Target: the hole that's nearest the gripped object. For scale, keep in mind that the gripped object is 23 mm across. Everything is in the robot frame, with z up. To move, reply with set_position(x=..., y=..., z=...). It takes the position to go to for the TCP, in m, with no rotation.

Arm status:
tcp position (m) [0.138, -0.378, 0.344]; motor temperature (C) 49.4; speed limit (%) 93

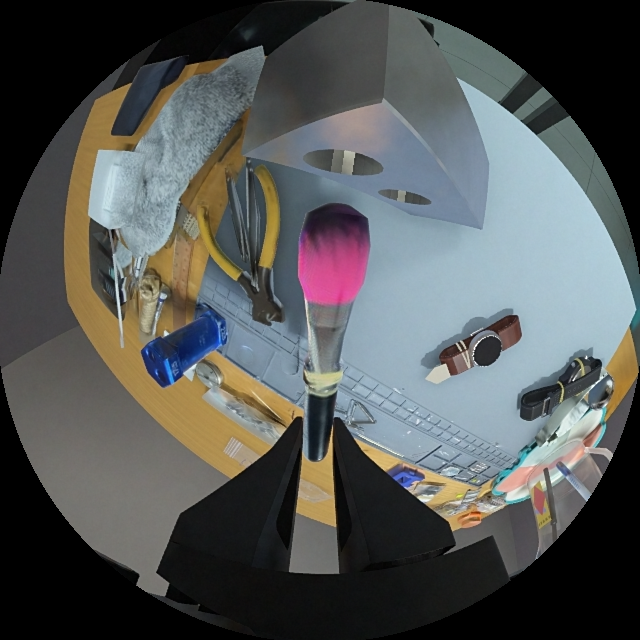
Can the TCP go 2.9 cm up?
set_position(x=0.138, y=-0.378, z=0.373)
